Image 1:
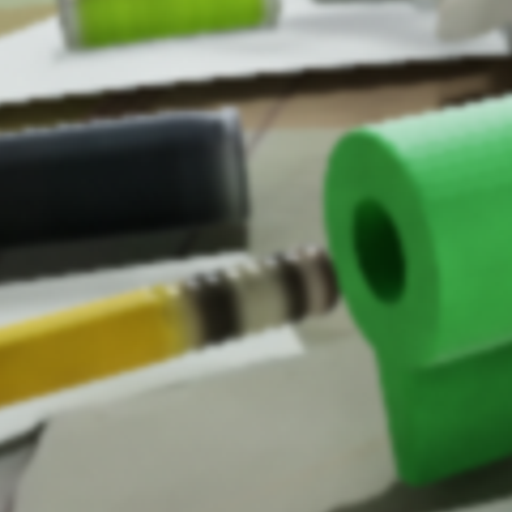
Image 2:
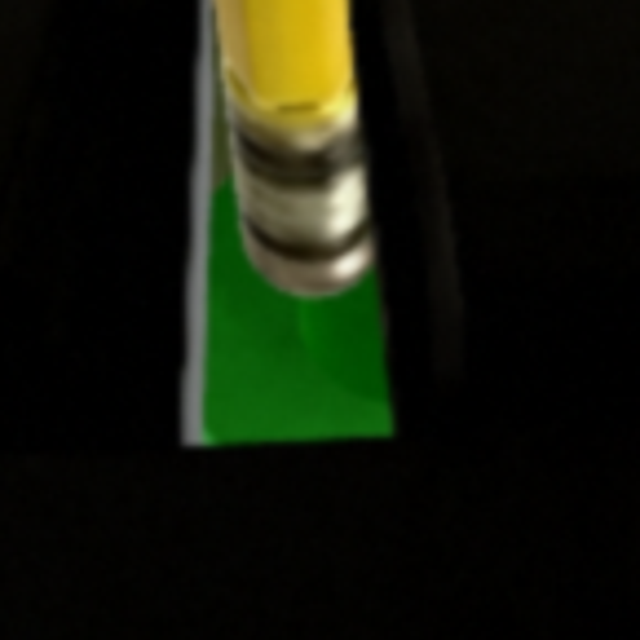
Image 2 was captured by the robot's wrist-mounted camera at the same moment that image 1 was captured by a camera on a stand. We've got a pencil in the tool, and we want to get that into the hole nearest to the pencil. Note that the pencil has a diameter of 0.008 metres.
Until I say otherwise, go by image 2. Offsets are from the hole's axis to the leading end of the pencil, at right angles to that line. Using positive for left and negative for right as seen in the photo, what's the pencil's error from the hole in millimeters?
+4.9 mm
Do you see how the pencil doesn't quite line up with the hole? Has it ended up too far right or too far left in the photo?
It's ended up too far left.
